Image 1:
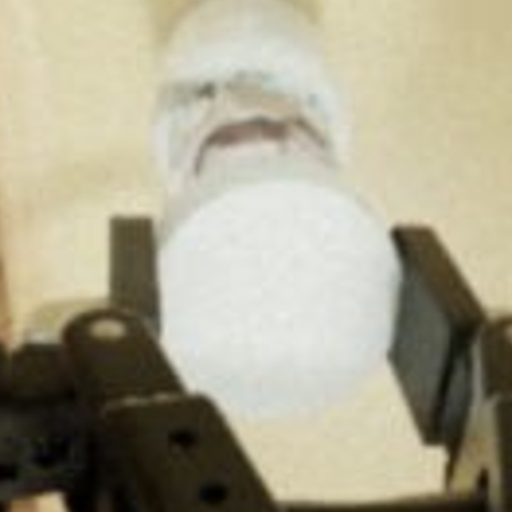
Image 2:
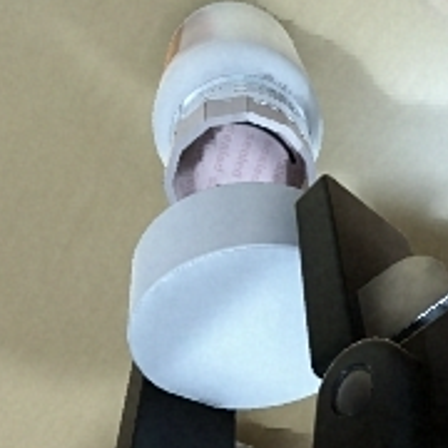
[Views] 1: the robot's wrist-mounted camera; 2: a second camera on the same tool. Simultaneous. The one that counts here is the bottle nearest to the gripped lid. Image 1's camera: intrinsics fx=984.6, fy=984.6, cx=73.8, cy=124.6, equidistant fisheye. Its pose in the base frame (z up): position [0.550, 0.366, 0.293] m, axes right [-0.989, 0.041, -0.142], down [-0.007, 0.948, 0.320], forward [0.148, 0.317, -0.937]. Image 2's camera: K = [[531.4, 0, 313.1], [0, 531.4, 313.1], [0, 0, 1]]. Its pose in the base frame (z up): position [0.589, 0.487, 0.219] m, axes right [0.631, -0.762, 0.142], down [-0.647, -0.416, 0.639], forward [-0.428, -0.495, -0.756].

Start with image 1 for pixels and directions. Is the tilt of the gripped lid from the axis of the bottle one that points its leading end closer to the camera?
No

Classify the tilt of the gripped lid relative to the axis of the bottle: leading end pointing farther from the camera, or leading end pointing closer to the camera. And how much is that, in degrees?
Farther, 5.5°

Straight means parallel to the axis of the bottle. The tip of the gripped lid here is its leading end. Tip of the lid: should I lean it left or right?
Right.
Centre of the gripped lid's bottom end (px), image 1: x=265, y=271
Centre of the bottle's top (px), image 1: x=258, y=191
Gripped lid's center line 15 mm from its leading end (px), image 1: x=276, y=303
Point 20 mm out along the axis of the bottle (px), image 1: x=261, y=230
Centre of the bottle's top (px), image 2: x=243, y=189
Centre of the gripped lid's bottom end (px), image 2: x=250, y=276
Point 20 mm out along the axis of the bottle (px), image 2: x=246, y=231
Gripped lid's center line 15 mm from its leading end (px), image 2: x=257, y=334
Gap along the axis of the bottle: 37.1 mm
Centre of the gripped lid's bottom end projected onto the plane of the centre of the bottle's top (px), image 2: x=242, y=189
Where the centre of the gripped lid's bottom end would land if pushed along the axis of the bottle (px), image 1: x=258, y=192
